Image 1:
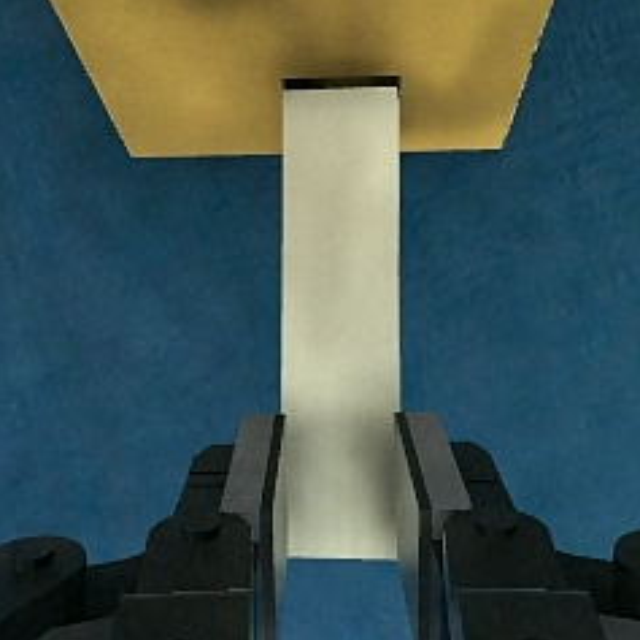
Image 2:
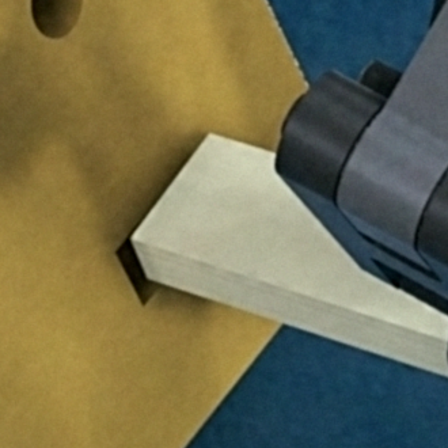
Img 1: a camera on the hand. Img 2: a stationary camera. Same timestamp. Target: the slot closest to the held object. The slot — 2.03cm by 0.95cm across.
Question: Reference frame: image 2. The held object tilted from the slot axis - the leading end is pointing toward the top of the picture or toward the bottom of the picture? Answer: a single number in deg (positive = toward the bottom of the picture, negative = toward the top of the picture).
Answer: -8
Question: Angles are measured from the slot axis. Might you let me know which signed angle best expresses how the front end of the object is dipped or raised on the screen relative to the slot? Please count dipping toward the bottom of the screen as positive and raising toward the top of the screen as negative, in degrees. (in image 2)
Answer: -8°
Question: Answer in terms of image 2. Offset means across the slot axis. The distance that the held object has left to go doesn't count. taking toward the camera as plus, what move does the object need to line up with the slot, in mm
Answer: -3 mm
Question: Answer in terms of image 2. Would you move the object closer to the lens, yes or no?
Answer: No
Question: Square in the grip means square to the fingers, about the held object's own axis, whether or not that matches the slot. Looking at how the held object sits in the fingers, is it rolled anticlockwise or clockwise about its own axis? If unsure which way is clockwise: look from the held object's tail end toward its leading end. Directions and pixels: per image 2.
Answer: Anticlockwise
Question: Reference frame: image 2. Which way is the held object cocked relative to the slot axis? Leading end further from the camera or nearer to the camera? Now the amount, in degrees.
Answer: 8° nearer
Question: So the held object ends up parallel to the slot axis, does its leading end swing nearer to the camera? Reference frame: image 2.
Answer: No
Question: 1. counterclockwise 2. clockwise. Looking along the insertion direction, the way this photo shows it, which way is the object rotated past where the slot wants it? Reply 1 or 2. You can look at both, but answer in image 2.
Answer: 1
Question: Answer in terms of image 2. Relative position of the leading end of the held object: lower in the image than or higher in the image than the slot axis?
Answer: Higher
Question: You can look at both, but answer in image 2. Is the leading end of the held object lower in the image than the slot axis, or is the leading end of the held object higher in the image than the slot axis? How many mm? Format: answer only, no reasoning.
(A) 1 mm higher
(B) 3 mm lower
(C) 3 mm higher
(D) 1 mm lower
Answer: C
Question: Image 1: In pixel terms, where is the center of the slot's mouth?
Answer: [341, 90]
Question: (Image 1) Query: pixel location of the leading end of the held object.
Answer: [341, 95]
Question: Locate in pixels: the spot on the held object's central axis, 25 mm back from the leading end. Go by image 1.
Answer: [341, 244]
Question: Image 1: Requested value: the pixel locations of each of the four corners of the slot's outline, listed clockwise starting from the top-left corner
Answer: [280, 78], [402, 75], [399, 102], [284, 105]
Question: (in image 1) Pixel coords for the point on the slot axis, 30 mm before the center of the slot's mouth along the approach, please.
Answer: [343, 256]
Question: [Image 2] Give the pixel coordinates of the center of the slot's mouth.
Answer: [172, 226]
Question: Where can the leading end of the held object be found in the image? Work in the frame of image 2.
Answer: [178, 205]
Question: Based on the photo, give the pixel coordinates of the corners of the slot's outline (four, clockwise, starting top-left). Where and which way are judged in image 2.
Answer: [201, 146], [229, 201], [143, 307], [114, 252]
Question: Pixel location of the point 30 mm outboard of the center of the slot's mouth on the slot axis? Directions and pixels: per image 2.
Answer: [352, 251]
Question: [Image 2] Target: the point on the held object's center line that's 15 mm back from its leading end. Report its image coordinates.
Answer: [274, 235]
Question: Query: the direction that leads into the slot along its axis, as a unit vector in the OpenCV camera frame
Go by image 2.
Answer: [-0.76, -0.07, 0.65]
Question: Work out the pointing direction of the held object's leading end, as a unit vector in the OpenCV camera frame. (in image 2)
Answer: [-0.81, -0.22, 0.54]
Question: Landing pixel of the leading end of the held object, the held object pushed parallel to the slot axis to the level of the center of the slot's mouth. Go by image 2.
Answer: [161, 203]
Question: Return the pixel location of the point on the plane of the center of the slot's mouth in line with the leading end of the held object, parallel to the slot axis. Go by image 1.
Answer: [341, 79]
